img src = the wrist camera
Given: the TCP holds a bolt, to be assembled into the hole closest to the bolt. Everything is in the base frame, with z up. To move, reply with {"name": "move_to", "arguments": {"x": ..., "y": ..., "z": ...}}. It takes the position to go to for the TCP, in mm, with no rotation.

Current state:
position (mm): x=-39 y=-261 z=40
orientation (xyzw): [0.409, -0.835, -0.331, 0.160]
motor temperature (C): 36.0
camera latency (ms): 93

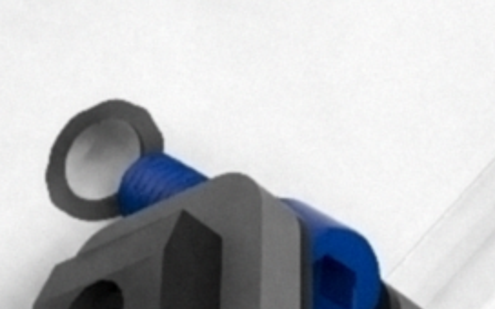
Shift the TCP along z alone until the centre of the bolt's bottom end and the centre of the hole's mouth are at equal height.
{"name": "move_to", "arguments": {"x": -39, "y": -261, "z": 39}}

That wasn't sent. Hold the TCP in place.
{"name": "move_to", "arguments": {"x": -39, "y": -261, "z": 40}}
